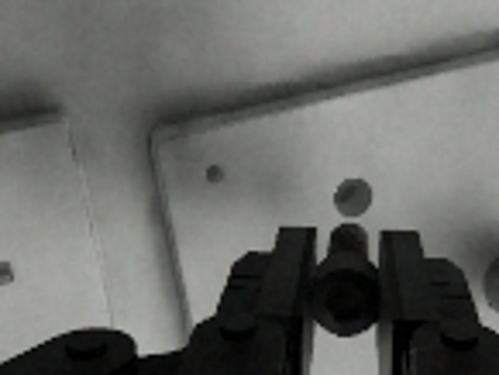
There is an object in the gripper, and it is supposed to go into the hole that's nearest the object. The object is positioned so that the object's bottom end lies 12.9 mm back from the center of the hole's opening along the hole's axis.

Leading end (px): [349, 241]
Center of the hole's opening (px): [353, 197]
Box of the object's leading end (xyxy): [329, 222, 369, 259]
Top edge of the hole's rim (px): [353, 178]
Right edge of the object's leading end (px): [369, 241]
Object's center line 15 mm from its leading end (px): [347, 271]
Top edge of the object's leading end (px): [349, 222]
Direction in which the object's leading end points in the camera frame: [0.05, -0.20, 0.98]
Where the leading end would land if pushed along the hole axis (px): [327, 219]
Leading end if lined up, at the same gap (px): [376, 217]
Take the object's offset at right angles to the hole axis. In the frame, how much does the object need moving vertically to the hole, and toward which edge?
4 mm, toward the top edge
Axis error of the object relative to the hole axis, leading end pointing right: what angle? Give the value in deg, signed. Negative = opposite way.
22
